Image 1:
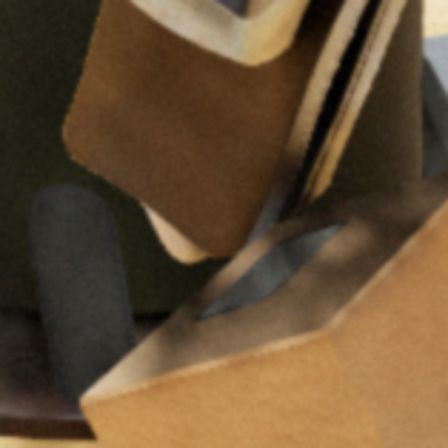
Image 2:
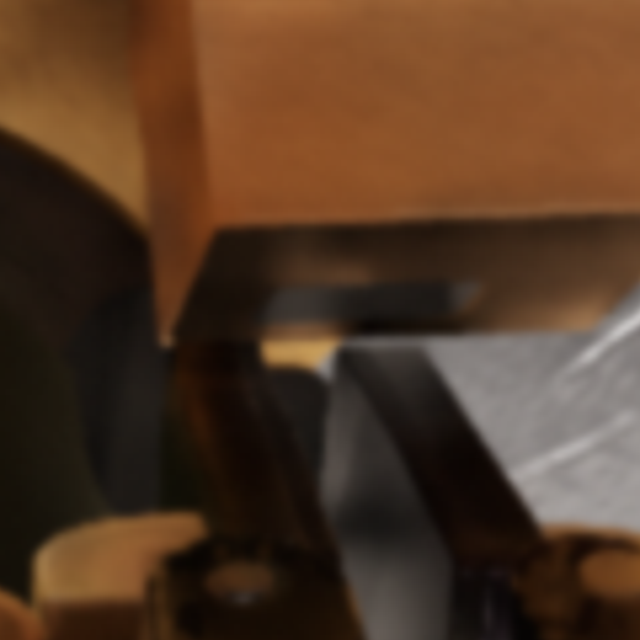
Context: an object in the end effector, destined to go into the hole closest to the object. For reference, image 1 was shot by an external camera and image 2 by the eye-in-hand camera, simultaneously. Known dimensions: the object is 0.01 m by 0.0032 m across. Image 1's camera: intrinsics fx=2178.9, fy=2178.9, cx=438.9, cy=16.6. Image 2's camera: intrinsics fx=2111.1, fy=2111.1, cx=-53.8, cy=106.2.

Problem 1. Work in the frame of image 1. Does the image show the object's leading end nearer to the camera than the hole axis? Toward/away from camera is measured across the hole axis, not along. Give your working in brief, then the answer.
Image 1: leading end at (208, 254), hole at (272, 269)
Image 2: leading end at (279, 367), hole at (369, 302)
Let g be the gap along the axis, d the offset away from image 1's camera, and s the offset to the right in image 1
s ≈ -5.0 mm
In image 1 it looks 4.5 mm out along the axis: 0.97 g + 0.23 d = 4.5
In image 2 it looks -8.0 mm across the axis (right is positive): -0.89 d - 0.46 s = -8.0
Solving: g = 1.9 mm, d = 11.6 mm
Final answer: no

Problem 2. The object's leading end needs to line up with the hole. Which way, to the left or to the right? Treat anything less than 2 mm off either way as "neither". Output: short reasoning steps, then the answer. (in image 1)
Leading end at (208, 254), hole at (272, 269)
Gap along the axis ≈ 1.9 mm
Pushed straight in, it lands at (217, 270)
Its miss has a component of 49.5 px to the left
Scale that way ≈ 9.97 px/mm
Offset = 49.5 / 9.97 = 5.0 mm
Final answer: right

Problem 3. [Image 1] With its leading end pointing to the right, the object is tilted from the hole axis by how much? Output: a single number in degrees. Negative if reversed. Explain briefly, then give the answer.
Leading end at (208, 254)
10 mm back along its center line: (165, 168)
If it were straight, that would be at (163, 170)
The difference has a component of 2.6 px to the right
At about 9.82 px/mm, that's 2.6 / 9.82 = 0.3 mm
Its back end leans asin(0.3 / 10) = 2° that way, so its leading end points to the left
Final answer: -2

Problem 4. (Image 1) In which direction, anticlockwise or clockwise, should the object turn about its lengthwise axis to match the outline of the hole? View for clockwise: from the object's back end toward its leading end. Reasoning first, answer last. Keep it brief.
Across its leading end, its midline runs from (196, 259) to (221, 249)
Matched to the hole, that would run from (197, 258) to (219, 250)
So it's rolled about 12° anticlockwise
Final answer: clockwise

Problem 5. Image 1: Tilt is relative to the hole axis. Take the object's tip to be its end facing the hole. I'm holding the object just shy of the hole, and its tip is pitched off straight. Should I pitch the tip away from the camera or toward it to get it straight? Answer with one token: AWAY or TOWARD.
AWAY
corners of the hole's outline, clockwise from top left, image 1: (196, 318), (277, 243), (345, 221), (266, 297)
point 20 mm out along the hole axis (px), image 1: (178, 91)
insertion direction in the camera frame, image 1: [0.44, 0.88, 0.16]
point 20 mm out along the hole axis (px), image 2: (402, 560)
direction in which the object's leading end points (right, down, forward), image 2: [0.01, -0.93, 0.37]
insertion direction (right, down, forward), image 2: [-0.05, -0.92, 0.38]
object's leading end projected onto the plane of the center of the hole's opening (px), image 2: (276, 345)
